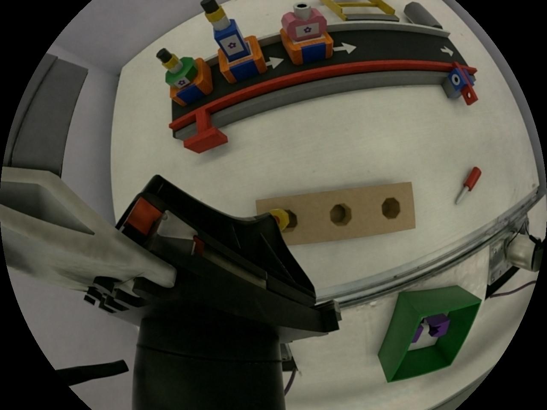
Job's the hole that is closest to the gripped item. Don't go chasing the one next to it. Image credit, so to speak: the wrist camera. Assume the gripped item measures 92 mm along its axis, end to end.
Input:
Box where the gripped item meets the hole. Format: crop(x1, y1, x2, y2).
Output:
crop(240, 160, 340, 260)
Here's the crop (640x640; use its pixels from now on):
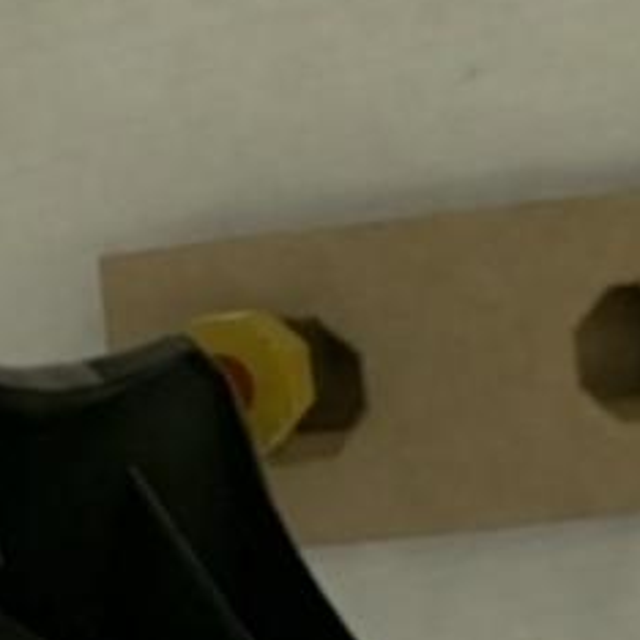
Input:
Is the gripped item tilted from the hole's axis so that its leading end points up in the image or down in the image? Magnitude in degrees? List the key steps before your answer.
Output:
Leading end at [280, 364]
20 mm back along its center line: [242, 380]
If it were straight, that would be at [262, 372]
The difference has a component of 8.5 px down in the image
At about 6.37 px/mm, that's 8.5 / 6.37 = 1.3 mm
Its back end leans asin(1.3 / 20) = 4° that way, so its leading end points up in the image
Final answer: 4° up
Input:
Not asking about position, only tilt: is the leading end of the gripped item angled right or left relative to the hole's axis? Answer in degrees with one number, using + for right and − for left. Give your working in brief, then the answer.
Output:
Leading end at [280, 364]
20 mm back along its center line: [242, 380]
If it were straight, that would be at [262, 372]
The difference has a component of 20.8 px left
At about 6.3 px/mm, that's 20.8 / 6.3 = 3.3 mm
Its back end leans asin(3.3 / 20) = 9° that way, so its leading end points right
Final answer: 9
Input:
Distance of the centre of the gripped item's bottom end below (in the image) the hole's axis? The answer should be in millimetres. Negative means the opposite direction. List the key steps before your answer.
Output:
Leading end at [280, 364], hole at [294, 391]
Gap along the axis ≈ 4.0 mm
Pushed straight in, it lands at [283, 362]
Its miss has a component of 28.9 px up in the image
Scale that way ≈ 5.67 px/mm
Offset = 28.9 / 5.67 = 5.1 mm
Final answer: -5.1
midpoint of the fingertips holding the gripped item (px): [113, 347]
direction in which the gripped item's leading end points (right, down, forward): [0.35, -0.07, 0.93]
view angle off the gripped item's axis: 19°
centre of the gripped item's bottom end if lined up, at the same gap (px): [291, 393]
